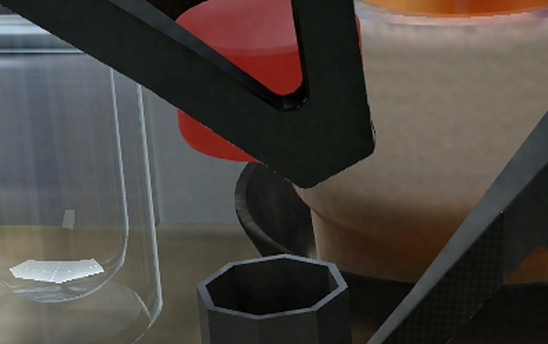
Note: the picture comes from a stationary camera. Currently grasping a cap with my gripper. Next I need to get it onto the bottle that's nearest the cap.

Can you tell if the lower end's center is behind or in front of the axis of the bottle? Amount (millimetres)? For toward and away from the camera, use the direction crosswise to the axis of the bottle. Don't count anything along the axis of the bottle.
0 mm

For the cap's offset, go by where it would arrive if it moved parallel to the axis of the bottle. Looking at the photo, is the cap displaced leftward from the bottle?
No

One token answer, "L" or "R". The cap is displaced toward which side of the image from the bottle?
R
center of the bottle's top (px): (271, 286)
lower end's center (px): (273, 128)
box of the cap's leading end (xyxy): [181, 92, 365, 166]
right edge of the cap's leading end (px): (366, 120)
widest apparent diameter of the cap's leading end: 185 px
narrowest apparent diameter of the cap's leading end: 72 px
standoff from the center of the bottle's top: 29 mm
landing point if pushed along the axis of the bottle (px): (286, 285)
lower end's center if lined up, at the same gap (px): (258, 129)
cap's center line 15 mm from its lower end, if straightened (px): (266, 45)
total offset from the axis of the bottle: 3 mm
